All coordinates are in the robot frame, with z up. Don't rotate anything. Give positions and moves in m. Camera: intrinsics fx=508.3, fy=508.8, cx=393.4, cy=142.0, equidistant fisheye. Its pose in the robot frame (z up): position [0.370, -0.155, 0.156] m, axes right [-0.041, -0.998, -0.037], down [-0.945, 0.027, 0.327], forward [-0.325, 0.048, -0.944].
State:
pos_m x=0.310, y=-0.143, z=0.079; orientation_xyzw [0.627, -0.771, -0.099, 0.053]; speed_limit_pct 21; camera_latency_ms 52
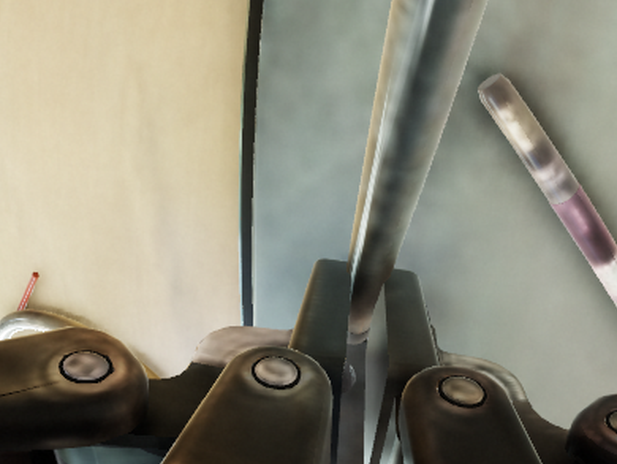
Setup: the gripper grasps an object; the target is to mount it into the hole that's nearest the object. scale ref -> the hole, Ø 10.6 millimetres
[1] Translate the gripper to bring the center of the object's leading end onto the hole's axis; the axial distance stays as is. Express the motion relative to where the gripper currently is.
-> x=-0.001, y=0.005, z=0.003
